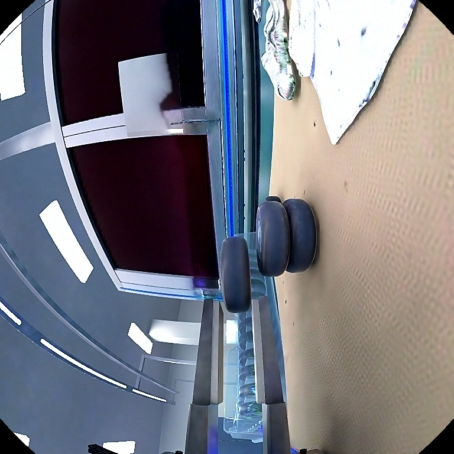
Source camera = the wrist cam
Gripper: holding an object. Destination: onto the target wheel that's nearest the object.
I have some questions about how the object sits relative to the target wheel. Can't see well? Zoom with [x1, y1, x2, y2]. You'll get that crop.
[140, 180, 370, 410]
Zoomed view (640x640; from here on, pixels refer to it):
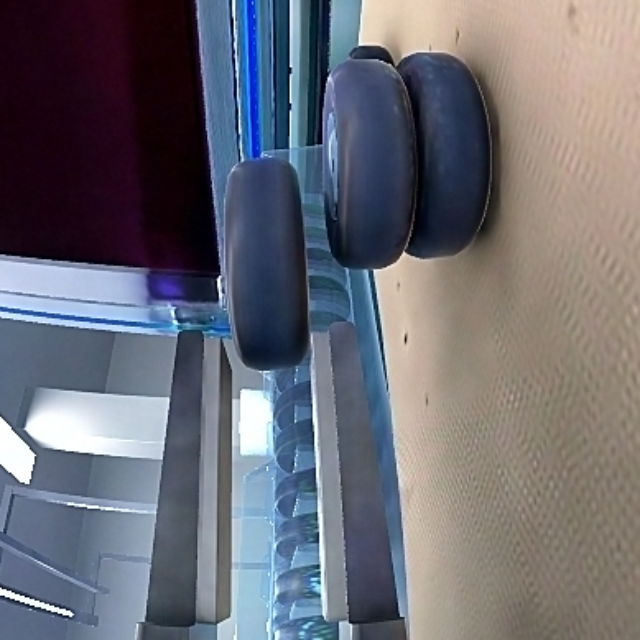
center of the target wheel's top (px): (328, 164)
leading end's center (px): (304, 262)
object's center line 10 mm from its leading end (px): (255, 265)
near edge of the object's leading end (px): (308, 272)
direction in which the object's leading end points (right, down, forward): [1.00, -0.07, -0.06]
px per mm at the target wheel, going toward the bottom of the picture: 4.8
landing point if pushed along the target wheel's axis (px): (330, 261)
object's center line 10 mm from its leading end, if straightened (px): (255, 262)
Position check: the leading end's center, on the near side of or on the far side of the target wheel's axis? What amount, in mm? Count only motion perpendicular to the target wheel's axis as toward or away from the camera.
Can't tell exactly from this view: probably between 5 mm to the near side and 6 mm to the far side. I'd look again from closer, or from another side.
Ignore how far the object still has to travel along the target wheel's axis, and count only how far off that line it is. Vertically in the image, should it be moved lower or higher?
Higher
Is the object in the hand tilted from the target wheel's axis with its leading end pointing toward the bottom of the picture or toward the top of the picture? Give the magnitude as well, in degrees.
up, 2.8°
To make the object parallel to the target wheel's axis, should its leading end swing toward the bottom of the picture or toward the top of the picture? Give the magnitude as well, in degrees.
down, 2.8°
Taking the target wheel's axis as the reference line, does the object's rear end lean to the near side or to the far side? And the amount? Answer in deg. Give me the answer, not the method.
far side, 1.3°
